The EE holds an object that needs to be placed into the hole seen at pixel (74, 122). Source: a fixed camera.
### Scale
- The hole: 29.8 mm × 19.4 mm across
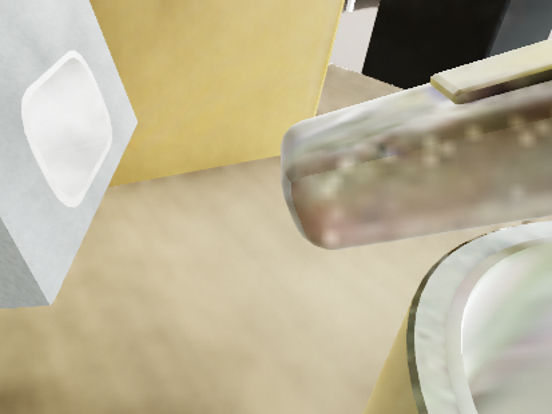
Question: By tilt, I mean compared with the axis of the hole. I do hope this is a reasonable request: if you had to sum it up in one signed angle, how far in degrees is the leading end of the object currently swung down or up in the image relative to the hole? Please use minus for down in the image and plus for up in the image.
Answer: -4.1°
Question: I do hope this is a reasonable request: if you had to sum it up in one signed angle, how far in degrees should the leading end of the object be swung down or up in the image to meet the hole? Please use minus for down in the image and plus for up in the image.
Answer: +4.1°
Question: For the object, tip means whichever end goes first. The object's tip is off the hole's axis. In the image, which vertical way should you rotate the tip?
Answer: Up
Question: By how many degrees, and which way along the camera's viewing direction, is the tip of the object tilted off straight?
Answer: 2.5° away from the camera
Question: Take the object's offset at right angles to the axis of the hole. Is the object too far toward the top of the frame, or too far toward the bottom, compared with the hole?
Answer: Too far toward the bottom
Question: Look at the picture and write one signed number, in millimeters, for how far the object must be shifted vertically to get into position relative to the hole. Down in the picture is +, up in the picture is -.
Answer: -18.8 mm
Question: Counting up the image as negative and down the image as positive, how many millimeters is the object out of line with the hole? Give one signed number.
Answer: +18.8 mm
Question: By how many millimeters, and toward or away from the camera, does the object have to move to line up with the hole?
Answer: 7.7 mm toward the camera.
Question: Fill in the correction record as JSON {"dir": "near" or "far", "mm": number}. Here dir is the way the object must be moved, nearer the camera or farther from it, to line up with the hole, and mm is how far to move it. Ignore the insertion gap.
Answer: {"dir": "near", "mm": 7.7}
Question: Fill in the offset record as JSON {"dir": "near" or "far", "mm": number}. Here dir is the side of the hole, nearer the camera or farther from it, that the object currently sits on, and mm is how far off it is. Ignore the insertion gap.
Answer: {"dir": "far", "mm": 7.7}
